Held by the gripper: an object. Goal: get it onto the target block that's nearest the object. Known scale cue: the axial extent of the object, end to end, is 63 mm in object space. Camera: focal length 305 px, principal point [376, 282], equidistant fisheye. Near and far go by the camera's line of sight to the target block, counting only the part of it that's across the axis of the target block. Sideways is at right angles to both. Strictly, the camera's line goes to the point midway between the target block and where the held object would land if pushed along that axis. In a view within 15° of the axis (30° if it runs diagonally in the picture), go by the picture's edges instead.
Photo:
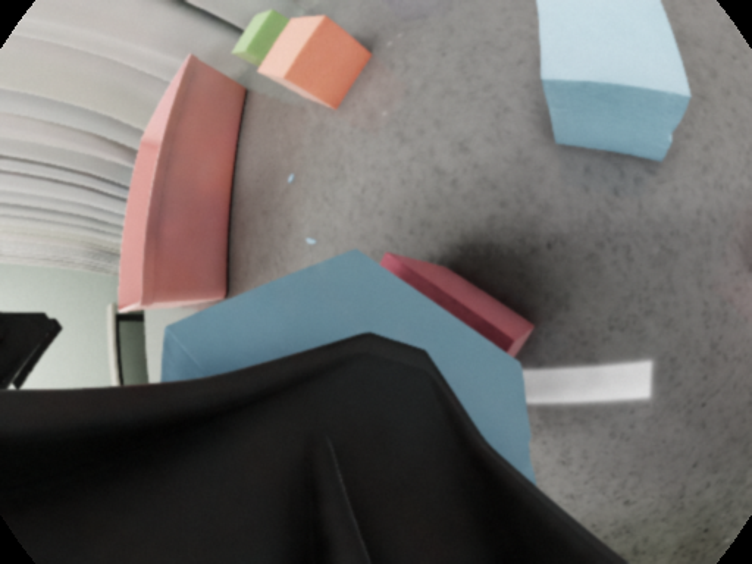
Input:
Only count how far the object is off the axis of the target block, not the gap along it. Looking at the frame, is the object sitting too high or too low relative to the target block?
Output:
Too low
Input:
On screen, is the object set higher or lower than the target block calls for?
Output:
lower
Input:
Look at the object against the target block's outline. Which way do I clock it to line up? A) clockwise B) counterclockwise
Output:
B
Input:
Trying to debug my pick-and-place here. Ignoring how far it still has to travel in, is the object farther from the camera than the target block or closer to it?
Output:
Closer
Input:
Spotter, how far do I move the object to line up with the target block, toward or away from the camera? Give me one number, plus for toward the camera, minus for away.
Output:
-3.0 mm
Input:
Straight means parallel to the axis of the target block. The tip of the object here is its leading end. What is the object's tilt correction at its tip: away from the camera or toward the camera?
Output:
The tip needs 8° toward the camera.
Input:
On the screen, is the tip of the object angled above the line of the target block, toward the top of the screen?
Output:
Yes
